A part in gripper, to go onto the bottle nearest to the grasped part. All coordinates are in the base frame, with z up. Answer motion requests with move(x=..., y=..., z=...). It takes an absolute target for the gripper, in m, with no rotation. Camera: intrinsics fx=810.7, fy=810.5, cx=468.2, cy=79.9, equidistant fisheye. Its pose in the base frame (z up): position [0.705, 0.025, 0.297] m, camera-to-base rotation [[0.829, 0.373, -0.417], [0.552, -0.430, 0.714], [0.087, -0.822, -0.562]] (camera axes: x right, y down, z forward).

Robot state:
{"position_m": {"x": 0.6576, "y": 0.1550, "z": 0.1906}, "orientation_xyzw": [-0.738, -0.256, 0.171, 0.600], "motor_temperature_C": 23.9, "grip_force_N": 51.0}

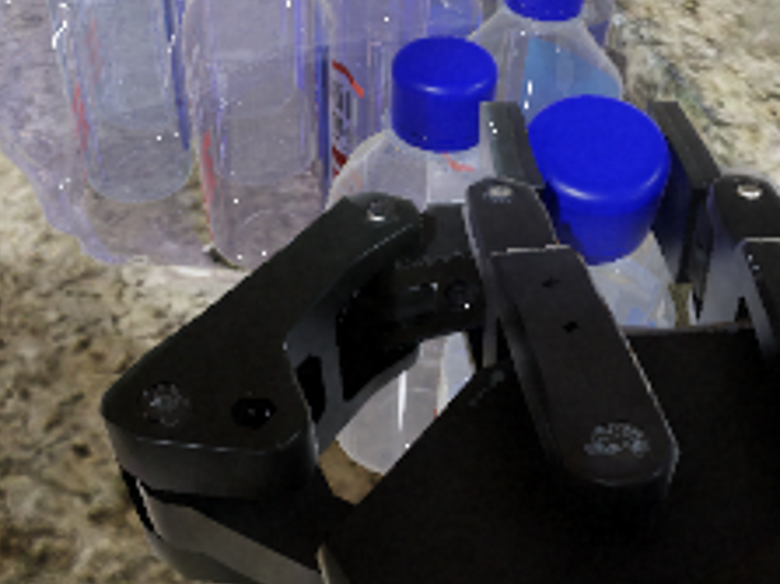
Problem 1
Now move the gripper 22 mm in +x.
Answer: move(x=0.6796, y=0.1550, z=0.1906)

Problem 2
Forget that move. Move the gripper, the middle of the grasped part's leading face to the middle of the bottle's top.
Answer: move(x=0.6679, y=0.1568, z=0.1832)
